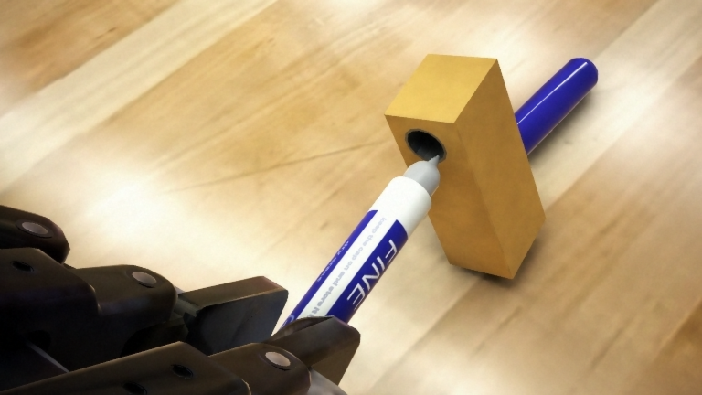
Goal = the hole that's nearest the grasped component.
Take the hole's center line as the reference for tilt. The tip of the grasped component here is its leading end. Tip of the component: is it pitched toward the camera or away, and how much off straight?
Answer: Away, 5°

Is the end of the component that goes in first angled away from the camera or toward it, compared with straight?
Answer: away

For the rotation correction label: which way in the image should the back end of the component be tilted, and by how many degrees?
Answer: Right, 2°

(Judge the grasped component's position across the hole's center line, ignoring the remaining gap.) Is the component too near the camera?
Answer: Yes

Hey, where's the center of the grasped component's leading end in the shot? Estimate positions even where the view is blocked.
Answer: (438, 156)

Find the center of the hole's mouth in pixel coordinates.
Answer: (425, 146)

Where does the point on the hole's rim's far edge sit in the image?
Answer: (419, 155)

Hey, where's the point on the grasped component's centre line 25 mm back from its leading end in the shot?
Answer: (389, 222)

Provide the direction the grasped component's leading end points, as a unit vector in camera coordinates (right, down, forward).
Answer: [0.52, -0.66, 0.55]

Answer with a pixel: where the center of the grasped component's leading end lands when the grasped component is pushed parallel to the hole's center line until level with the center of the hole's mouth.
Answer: (441, 152)
